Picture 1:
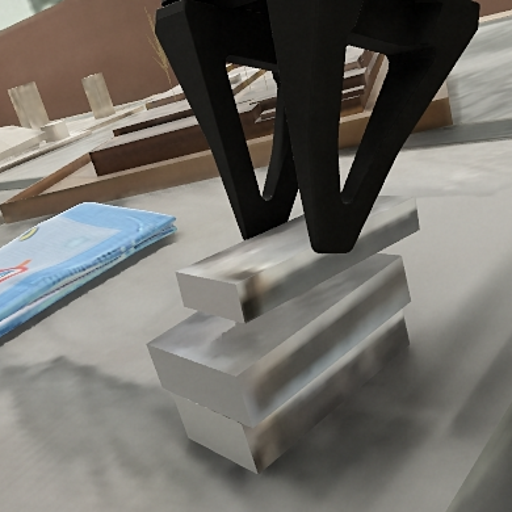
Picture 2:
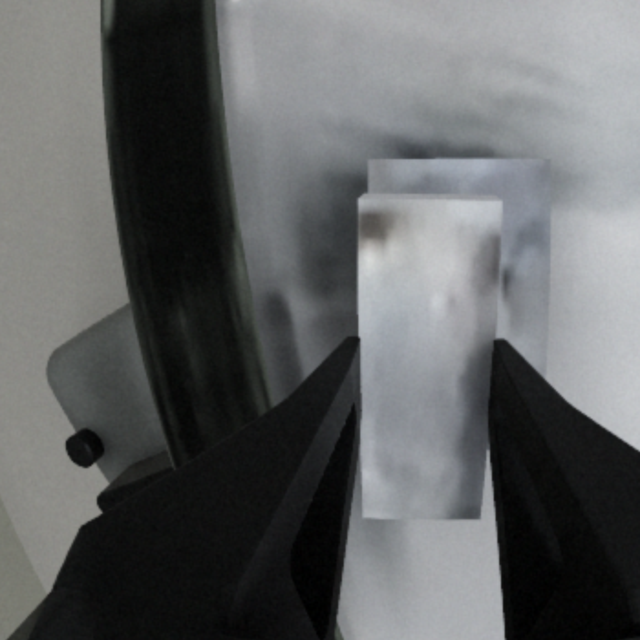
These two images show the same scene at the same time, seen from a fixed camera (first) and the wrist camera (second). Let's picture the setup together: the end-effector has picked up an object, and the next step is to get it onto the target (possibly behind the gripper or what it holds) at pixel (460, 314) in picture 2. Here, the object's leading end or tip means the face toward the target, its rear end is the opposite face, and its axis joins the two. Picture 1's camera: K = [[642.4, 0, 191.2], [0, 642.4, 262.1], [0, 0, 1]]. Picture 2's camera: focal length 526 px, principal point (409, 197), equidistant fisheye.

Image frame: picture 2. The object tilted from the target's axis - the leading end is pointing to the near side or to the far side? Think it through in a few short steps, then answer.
If it were straight, the object would be seen about 19° from end-on
It's seen about 24° from end-on
Its rear end leans 24 - 19 = 5° to the far side, so its leading end points to the near side
=> near side

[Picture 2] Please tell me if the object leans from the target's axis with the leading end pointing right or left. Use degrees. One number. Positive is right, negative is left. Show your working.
Leading end at (425, 361)
10 mm back along its center line: (426, 379)
If it were straight, that would be at (426, 375)
The difference has a component of 0.8 px left
At about 4.59 px/mm, that's 0.8 / 4.59 = 0.2 mm
Its rear end leans asin(0.2 / 10) = 1° that way, so its leading end points right
=> 1

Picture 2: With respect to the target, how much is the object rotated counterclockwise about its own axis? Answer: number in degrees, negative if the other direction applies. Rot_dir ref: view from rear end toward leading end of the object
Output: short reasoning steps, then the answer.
Across its leading end, its midline runs from (364, 359) to (486, 361)
Matched to the target, that would run from (364, 360) to (486, 360)
So it's rolled about 1° clockwise
=> -1

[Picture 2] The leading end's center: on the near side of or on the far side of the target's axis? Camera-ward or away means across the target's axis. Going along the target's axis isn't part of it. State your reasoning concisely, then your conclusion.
Picture 2: leading end at (425, 361), target at (460, 314)
Picture 1: leading end at (306, 266), target at (274, 299)
Let g be the gap along the axis, d the offset away from picture 2's camera, and s the offset to the right in picture 2
s ≈ -10.0 mm
In picture 2 it looks 8.2 mm out along the axis: 0.25 g + 0.96 d + 0.15 s = 8.2
In picture 1 it looks 7.3 mm out along the axis: 0.91 g + 0.31 d + 0.28 s = 7.3
Solving: g = 8.4 mm, d = 7.9 mm
=> far side
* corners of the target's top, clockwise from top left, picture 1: (144, 344), (301, 245), (403, 255), (235, 377)
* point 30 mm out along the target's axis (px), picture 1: (250, 215)
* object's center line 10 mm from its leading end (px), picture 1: (301, 237)
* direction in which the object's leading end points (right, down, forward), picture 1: [0.23, 0.93, 0.29]
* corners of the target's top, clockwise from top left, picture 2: (366, 157), (552, 157), (541, 448), (371, 451)
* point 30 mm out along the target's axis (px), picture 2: (471, 350)
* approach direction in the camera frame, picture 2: [0.02, -0.02, 1.00]
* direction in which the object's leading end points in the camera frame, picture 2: [0.02, -0.10, 0.99]
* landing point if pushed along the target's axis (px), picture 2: (425, 350)
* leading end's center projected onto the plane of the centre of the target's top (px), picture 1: (313, 289)

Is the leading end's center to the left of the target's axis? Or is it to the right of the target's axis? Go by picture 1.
right

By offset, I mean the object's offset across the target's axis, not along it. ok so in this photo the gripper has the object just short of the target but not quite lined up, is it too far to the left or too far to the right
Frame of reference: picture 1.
too far to the right

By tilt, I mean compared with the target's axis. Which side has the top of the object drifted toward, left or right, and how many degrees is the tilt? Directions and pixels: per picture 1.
Right, 4°

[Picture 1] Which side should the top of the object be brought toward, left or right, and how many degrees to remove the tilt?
Left, 4°
